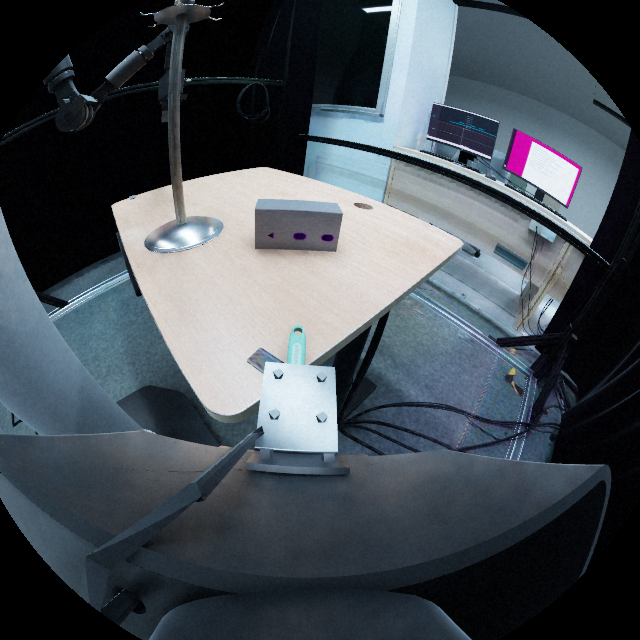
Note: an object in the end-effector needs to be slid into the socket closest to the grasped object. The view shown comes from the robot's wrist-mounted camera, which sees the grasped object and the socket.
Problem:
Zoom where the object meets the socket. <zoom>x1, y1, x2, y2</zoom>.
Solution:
<zoom>210, 190, 380, 360</zoom>
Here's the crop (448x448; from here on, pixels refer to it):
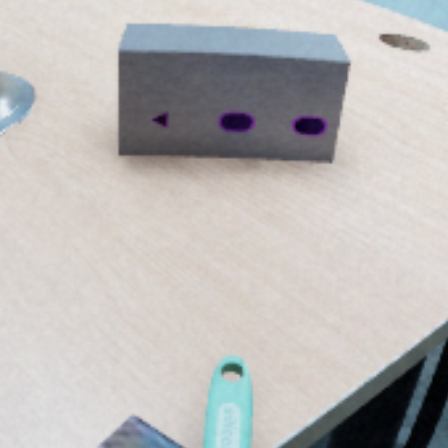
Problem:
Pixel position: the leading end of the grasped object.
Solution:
[233, 357]
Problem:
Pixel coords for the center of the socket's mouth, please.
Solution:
[236, 122]
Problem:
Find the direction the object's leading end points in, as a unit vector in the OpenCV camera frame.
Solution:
[0.01, -0.79, 0.61]
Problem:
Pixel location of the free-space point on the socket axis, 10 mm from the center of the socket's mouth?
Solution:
[237, 130]
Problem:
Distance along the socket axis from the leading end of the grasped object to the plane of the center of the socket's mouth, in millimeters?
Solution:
Unclear from this far: about 155 to 192 mm. A closer look would help.
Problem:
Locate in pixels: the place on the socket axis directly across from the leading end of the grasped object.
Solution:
[263, 352]
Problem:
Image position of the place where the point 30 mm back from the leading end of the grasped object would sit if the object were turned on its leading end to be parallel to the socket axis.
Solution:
[238, 427]
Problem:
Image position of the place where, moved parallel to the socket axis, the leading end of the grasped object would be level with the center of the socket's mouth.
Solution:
[217, 125]
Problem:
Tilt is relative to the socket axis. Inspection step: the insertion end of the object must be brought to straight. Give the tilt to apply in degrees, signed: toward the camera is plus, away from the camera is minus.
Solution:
-8°
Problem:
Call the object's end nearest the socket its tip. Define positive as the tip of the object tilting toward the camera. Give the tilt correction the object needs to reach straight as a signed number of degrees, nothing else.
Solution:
-8
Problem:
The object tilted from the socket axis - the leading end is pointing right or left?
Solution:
Right
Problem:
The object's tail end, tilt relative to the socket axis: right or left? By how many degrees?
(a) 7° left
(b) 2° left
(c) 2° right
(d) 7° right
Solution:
a
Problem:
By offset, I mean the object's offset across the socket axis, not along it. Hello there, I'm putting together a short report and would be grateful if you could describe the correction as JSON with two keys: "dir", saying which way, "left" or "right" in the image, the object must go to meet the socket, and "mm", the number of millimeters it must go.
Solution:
{"dir": "right", "mm": 10.2}
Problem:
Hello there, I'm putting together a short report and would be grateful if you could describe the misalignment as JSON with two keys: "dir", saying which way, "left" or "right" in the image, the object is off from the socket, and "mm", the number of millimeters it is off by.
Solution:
{"dir": "left", "mm": 10.2}
